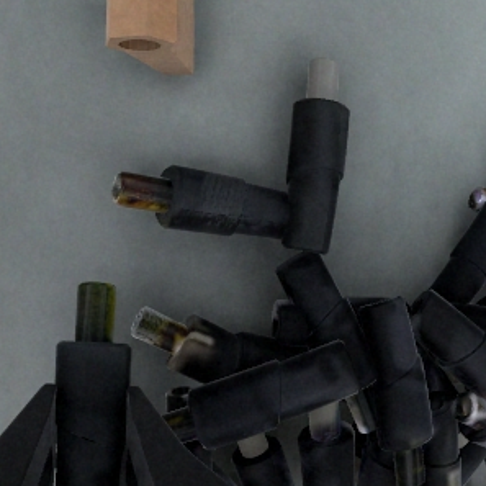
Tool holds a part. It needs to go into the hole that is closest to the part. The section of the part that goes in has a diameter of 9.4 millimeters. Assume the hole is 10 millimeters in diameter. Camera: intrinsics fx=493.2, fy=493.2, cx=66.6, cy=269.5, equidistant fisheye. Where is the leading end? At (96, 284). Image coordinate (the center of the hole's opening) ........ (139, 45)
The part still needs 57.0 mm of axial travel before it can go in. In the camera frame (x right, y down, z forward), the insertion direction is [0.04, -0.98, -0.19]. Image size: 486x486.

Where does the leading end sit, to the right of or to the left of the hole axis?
left
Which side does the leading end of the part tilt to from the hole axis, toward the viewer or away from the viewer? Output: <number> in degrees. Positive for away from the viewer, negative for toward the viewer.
20
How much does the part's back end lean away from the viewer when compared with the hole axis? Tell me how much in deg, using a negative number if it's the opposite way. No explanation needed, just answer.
-20
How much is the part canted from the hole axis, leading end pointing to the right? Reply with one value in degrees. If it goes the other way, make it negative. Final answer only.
-1
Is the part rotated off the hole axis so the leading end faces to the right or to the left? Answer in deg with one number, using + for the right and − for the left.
-1
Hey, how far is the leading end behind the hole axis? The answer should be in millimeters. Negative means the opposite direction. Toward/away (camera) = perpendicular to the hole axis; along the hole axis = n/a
0.6
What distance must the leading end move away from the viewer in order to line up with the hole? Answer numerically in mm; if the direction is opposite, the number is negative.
-0.6
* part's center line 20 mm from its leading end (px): (93, 368)
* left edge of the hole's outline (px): (118, 44)
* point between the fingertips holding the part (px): (91, 404)
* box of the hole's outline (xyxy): [118, 39, 161, 50]
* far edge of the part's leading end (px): (97, 287)
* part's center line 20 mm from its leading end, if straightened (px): (92, 362)
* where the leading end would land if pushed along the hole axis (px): (106, 44)
